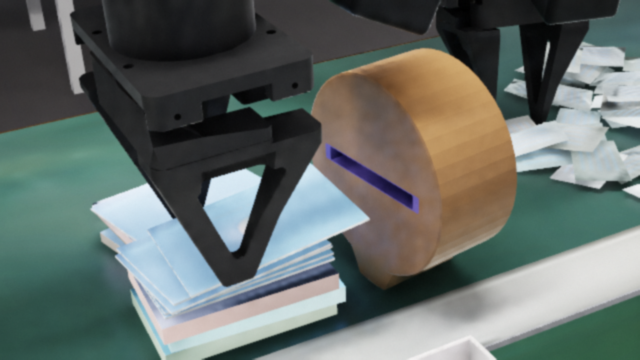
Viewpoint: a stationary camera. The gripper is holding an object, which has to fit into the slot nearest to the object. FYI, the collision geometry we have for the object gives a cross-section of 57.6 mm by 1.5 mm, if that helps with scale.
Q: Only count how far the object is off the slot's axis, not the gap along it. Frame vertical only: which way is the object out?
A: Toward the bottom
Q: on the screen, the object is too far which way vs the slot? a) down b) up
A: a
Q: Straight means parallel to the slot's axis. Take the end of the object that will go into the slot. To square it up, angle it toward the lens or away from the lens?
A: Away from the lens
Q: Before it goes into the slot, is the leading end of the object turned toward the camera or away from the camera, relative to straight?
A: toward
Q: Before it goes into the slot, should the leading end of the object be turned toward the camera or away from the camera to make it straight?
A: away
